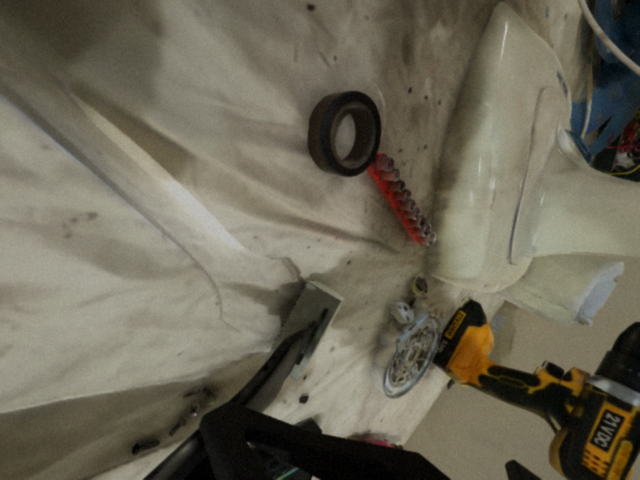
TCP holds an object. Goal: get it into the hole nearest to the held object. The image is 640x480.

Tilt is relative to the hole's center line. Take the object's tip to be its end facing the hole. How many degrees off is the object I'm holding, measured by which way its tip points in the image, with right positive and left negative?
8°
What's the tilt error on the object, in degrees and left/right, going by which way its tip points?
8° right
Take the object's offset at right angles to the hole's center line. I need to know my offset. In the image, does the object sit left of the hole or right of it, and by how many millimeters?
Left of it, 3 mm
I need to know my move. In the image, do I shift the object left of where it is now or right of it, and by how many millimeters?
Right of it, 3 mm
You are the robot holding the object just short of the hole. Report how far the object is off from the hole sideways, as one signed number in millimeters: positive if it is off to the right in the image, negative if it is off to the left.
-3 mm
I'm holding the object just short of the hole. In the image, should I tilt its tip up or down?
Down
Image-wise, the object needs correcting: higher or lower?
Higher
